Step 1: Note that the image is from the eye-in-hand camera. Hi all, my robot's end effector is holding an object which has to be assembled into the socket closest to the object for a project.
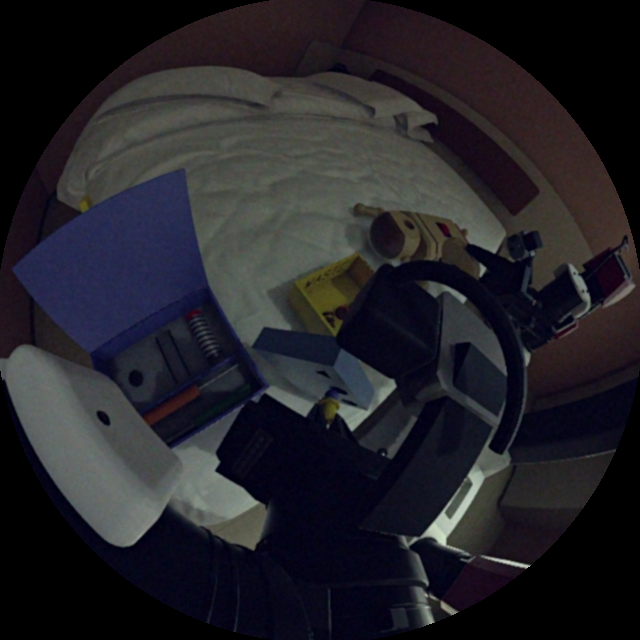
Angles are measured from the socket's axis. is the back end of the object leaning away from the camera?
no
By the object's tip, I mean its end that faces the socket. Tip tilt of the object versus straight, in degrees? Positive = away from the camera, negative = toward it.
+25°
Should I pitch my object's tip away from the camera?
No.
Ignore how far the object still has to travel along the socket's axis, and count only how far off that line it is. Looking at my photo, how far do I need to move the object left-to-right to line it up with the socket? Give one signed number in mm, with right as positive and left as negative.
+4.4 mm
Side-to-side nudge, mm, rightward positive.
4.4 mm
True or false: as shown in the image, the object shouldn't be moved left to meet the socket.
True
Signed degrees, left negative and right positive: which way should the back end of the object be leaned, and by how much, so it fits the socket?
-7°
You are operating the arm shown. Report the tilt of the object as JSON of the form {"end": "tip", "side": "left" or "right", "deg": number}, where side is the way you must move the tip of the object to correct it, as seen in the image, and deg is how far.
{"end": "tip", "side": "right", "deg": 7}
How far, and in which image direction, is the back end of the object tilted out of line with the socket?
7° to the right
